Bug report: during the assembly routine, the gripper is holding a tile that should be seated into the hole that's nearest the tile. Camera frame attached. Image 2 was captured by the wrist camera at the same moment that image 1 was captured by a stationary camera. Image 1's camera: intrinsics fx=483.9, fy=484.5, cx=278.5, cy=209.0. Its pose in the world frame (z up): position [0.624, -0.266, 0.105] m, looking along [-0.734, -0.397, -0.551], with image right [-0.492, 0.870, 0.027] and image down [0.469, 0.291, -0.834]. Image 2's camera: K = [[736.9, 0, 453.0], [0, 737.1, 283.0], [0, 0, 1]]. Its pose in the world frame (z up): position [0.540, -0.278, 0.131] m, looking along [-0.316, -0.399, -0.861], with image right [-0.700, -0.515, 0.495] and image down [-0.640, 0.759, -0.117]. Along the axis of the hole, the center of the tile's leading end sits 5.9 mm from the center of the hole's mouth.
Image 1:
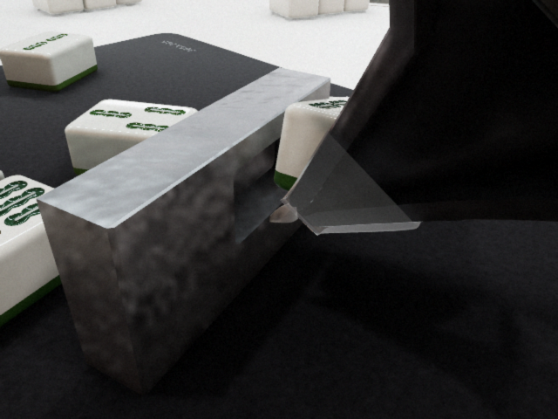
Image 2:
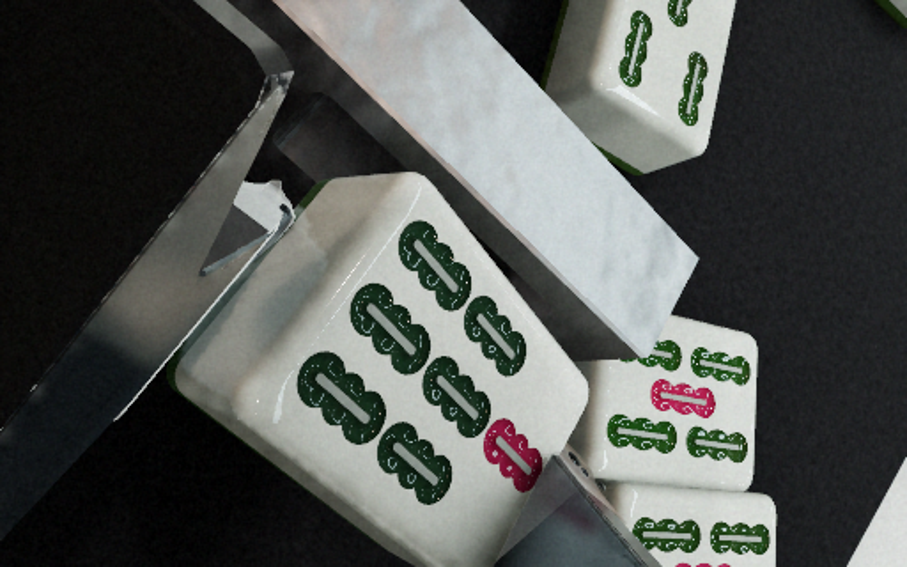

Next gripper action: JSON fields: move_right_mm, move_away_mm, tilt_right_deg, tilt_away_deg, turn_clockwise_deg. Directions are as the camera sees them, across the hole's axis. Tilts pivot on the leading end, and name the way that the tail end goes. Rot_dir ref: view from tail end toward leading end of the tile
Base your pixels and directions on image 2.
{"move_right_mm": -11.4, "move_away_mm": 7.3, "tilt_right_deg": 0, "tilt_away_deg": -1, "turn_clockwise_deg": -16}
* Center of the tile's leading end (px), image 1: (311, 136)
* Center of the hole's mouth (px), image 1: (277, 174)
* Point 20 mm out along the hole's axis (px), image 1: (341, 193)
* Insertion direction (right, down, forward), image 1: [-0.87, -0.29, 0.40]
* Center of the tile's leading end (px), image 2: (466, 283)
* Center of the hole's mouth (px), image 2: (410, 224)
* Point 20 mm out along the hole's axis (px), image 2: (331, 330)
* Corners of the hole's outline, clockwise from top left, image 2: (319, 85), (559, 313), (476, 325), (268, 140)
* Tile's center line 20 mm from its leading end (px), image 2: (385, 404)
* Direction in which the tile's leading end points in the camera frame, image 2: [0.52, -0.76, 0.39]
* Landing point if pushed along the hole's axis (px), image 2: (487, 252)
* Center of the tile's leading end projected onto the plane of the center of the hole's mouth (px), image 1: (293, 131)
